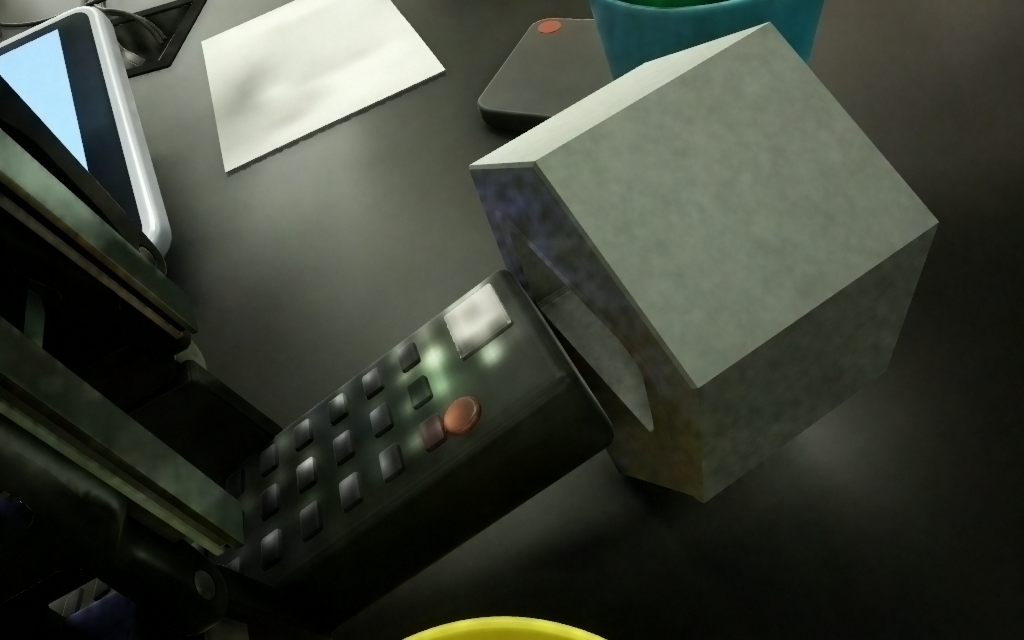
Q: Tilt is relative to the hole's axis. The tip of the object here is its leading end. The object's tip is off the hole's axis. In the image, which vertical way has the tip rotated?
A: Up
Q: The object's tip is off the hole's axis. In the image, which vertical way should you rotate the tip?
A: Down
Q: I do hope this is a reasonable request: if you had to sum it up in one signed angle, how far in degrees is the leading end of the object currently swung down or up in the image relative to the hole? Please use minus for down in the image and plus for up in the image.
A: +2.2°
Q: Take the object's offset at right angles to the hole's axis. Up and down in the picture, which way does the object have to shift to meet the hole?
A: Up
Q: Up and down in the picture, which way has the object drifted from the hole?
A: Down
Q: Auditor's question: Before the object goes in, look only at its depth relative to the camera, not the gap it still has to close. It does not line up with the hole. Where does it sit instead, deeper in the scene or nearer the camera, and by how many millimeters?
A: Deeper in the scene, 7.1 mm
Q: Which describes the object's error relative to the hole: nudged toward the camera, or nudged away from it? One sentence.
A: It's nudged away from the camera.
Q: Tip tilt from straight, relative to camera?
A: 13.6° toward the camera.
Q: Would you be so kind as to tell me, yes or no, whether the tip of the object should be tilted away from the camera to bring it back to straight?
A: Yes
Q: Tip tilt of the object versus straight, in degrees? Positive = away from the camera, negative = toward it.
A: -13.6°
